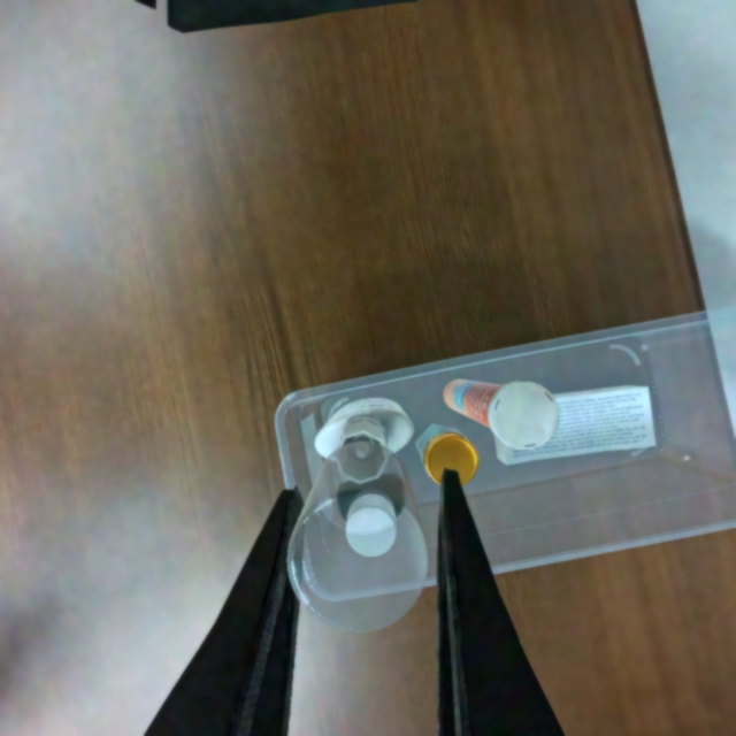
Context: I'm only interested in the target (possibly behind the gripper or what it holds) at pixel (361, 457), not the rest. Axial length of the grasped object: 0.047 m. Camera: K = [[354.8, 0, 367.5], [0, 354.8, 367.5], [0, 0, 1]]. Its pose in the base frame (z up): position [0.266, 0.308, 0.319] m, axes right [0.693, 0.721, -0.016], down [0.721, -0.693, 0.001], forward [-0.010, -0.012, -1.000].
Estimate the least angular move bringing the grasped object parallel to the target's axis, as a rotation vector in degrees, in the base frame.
[0, 0, 0]
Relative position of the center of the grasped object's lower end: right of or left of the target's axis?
Right
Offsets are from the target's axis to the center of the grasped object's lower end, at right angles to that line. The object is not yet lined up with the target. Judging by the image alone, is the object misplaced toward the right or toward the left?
Toward the right
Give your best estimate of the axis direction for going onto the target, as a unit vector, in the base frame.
[0.00, 0.00, -1.00]
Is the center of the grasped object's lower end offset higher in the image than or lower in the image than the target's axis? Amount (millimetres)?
Higher, 2.6 mm
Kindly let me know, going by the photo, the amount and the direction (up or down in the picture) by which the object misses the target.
Up, 2.6 mm
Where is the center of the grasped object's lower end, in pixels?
(363, 487)
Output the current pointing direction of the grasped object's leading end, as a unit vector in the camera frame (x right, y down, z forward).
[0.01, 0.00, 1.00]
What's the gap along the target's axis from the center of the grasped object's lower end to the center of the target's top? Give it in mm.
Unclear from nearly end-on: roughly 36 to 55 mm. A look from the side would help.
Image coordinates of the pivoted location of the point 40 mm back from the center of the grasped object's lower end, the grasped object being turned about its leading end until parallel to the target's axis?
(357, 547)
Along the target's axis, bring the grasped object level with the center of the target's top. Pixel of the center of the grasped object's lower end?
(366, 451)
